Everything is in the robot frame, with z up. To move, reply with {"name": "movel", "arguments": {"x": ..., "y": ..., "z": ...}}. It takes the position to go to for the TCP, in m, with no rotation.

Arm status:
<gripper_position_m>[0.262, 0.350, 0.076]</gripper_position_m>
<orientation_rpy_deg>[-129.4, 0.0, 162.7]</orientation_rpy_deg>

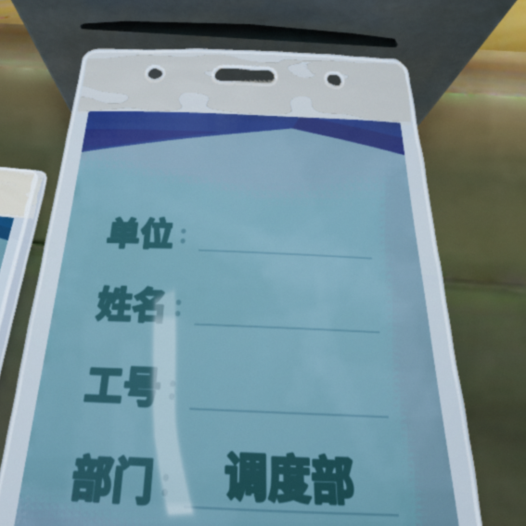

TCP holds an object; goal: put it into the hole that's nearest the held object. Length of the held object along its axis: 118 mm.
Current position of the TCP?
[0.262, 0.350, 0.076]
